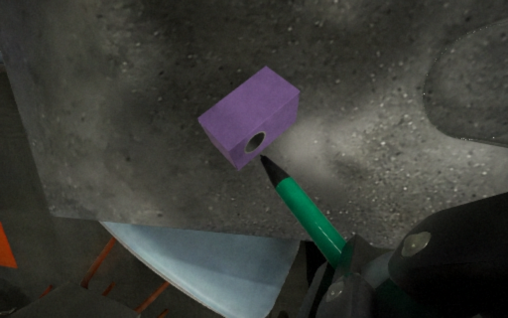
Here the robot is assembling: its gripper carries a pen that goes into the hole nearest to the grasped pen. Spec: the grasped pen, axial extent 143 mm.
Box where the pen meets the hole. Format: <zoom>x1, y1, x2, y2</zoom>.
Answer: <zoom>220, 100, 320, 200</zoom>
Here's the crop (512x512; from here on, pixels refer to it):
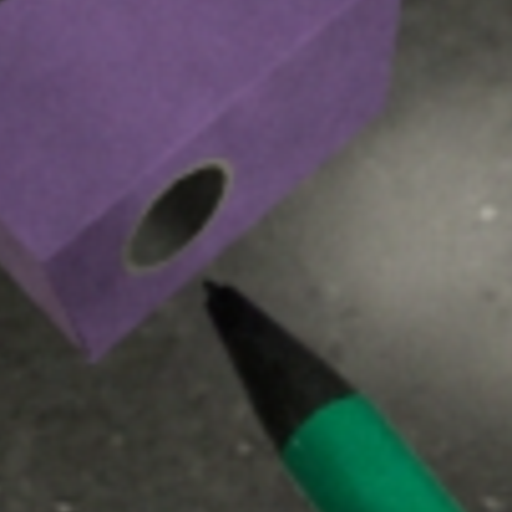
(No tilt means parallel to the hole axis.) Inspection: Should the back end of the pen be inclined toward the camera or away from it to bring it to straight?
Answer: The back end should be inclined 18° away from the camera.
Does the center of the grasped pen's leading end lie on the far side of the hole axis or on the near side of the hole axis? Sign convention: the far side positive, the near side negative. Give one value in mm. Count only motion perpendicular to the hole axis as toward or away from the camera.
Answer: -0.3
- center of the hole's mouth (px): (178, 217)
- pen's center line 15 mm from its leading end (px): (278, 372)
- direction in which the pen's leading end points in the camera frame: [-0.47, -0.63, 0.62]
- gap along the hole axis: 8.0 mm
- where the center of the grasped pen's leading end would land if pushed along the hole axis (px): (159, 235)
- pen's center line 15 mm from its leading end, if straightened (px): (302, 375)
